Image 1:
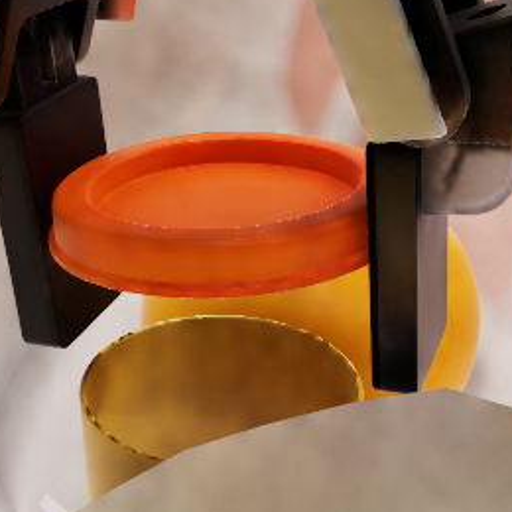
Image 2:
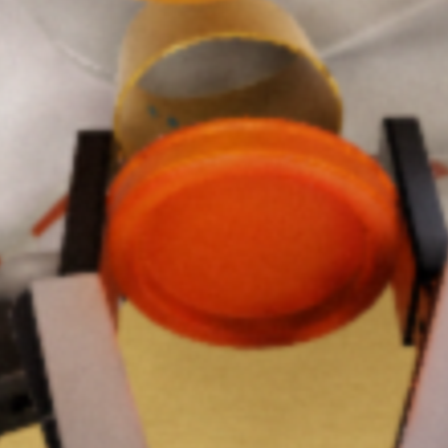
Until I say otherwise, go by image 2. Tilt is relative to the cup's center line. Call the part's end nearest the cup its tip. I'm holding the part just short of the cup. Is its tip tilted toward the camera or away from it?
Away from the camera.
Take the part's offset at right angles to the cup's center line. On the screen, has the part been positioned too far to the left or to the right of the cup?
It has been positioned too far to the right.
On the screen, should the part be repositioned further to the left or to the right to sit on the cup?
It should be repositioned further to the left.
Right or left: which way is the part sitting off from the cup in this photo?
right
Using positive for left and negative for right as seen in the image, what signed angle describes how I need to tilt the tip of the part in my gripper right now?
7°
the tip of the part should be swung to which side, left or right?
left
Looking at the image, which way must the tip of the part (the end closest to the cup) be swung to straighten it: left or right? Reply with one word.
left
